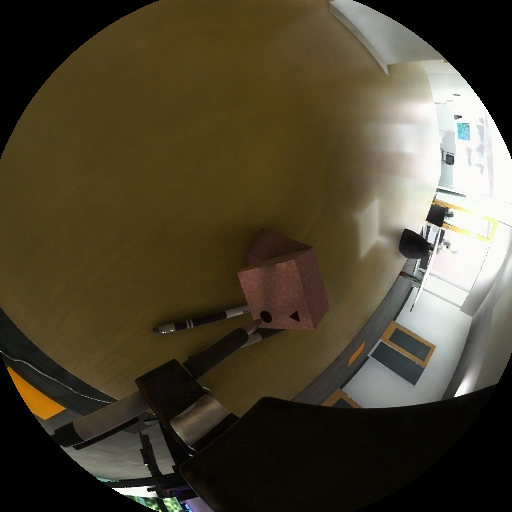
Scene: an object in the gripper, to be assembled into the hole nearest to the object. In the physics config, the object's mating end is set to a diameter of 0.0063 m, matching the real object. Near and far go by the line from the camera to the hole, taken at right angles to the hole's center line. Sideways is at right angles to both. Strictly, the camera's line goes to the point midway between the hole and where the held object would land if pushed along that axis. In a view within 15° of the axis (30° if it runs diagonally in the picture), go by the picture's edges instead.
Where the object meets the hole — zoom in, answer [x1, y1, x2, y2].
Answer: [220, 270, 320, 370]
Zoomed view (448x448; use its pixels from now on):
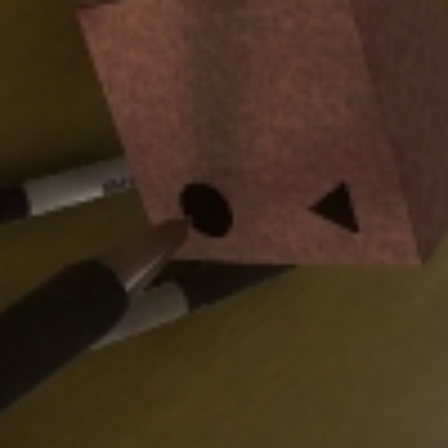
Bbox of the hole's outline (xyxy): [180, 181, 232, 237]
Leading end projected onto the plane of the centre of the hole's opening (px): (210, 202)
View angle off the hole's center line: 47.9°
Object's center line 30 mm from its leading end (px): (38, 336)
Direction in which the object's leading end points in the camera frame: [0.62, -0.25, 0.75]
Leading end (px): (190, 218)
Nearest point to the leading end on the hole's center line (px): (186, 226)
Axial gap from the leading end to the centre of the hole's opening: 0.005 m
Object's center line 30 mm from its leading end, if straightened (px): (39, 334)

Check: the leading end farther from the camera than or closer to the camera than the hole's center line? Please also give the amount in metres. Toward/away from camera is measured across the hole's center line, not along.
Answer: Closer, 0.002 m

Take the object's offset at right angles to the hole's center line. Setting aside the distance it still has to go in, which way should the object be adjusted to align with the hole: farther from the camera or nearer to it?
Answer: Farther

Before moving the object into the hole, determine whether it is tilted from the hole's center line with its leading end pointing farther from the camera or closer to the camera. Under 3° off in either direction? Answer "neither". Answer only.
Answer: neither

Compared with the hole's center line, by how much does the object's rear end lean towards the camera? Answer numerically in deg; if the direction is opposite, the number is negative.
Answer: -1.0
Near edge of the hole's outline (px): (223, 196)
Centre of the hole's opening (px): (206, 210)
